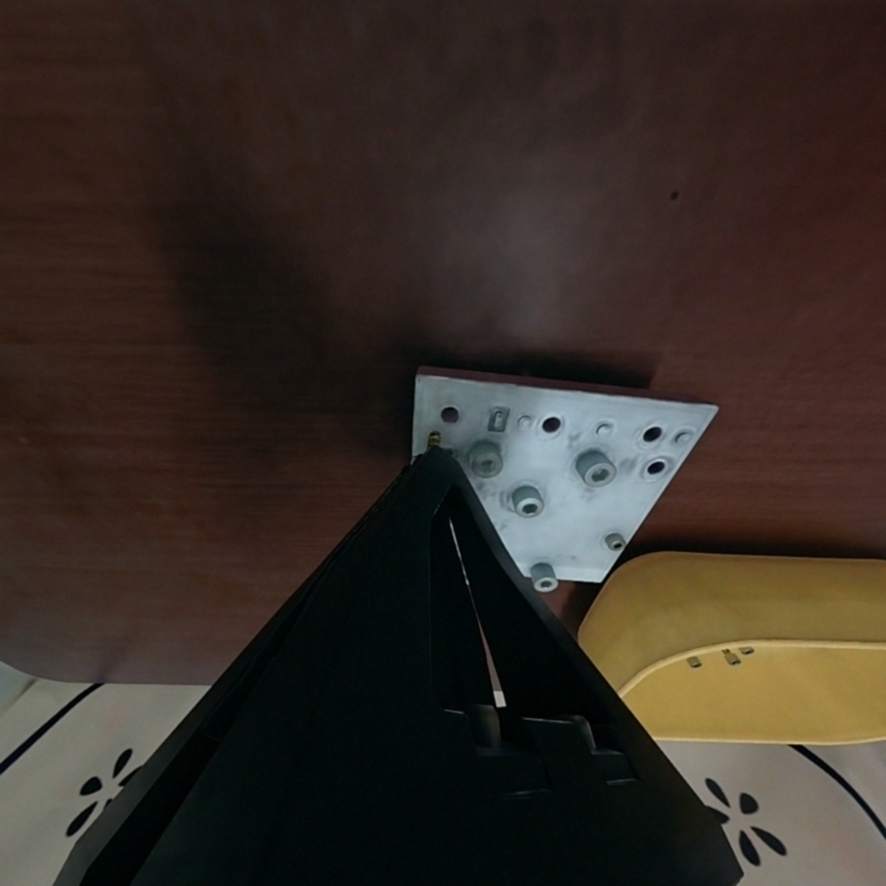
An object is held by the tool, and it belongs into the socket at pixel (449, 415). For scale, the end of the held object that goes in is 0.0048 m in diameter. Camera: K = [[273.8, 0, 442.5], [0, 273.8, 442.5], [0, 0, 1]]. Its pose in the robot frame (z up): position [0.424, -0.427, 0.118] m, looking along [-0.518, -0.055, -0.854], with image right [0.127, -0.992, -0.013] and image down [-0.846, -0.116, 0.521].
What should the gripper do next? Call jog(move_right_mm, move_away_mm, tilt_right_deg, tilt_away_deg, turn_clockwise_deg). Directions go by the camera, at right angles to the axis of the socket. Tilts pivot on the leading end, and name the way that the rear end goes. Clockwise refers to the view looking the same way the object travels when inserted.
jog(5.3, -8.0, 3, -5, 0)
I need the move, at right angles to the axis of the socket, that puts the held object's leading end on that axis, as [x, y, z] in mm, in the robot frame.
[8.5, -4.5, 0.0]
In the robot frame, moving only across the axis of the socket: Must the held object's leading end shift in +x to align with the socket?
yes
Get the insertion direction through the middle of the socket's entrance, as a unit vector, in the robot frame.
[0.00, 0.00, -1.00]
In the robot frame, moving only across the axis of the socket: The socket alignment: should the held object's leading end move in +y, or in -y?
-y
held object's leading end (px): (435, 434)
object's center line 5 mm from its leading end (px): (434, 441)
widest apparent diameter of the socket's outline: 17 px
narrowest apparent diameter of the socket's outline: 16 px
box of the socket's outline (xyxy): [441, 407, 458, 422]
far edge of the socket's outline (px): (449, 423)
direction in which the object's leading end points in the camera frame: [0.06, -0.59, 0.80]
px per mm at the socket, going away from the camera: 2.4
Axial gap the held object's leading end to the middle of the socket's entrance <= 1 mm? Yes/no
yes
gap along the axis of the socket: 0.8 mm
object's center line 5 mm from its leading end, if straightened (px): (434, 440)
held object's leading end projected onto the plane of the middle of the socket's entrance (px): (435, 433)
